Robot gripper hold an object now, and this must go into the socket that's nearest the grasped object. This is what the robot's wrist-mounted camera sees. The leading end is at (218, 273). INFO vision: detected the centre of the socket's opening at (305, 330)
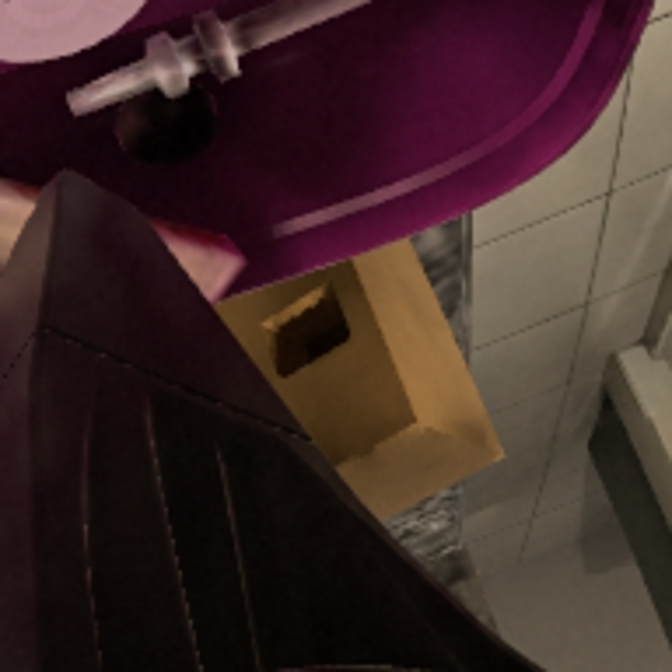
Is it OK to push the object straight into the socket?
Not yet. Swing the object's tail end 9 deg toward the top of the picture and 4 deg further from the camera, pivoting on its leading end. Twist it 16 deg clockwise, as seen from its tail end. Move the object 1.8 mm toward the bottom of the picture. Then guide it straight in.
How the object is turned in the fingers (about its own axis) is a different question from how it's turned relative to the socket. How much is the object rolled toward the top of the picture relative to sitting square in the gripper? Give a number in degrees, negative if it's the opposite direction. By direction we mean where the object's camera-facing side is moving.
14
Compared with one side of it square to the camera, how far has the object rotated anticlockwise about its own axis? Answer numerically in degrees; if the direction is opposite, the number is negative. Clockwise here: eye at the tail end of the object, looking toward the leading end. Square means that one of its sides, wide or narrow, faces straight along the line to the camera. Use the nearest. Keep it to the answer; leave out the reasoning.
-33
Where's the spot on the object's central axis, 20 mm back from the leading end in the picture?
(105, 249)
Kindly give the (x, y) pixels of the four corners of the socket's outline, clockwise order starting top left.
(260, 324), (330, 279), (353, 337), (279, 381)
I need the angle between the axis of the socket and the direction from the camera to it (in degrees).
35
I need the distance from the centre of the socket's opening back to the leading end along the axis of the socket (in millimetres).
21.8
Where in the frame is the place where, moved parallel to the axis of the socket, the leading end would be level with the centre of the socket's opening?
(310, 319)
